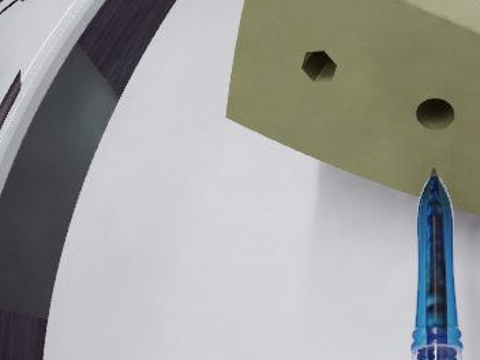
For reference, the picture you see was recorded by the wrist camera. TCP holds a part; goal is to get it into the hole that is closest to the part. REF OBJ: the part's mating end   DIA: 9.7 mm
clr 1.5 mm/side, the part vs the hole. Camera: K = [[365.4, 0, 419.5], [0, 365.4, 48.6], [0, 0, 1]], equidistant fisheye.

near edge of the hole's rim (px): (436, 98)
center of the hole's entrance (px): (435, 114)
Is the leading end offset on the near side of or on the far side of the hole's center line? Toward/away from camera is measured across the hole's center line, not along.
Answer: far side
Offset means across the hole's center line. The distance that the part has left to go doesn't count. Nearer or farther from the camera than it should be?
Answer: farther
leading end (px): (433, 168)
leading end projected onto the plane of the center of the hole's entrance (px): (436, 130)
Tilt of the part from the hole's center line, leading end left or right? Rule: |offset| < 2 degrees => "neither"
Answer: left
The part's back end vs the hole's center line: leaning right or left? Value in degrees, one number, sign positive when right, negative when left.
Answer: +3.2
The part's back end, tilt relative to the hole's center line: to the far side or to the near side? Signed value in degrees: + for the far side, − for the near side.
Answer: +0.4
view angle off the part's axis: 43.6 degrees
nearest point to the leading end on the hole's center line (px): (432, 151)
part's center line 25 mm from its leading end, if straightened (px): (429, 234)
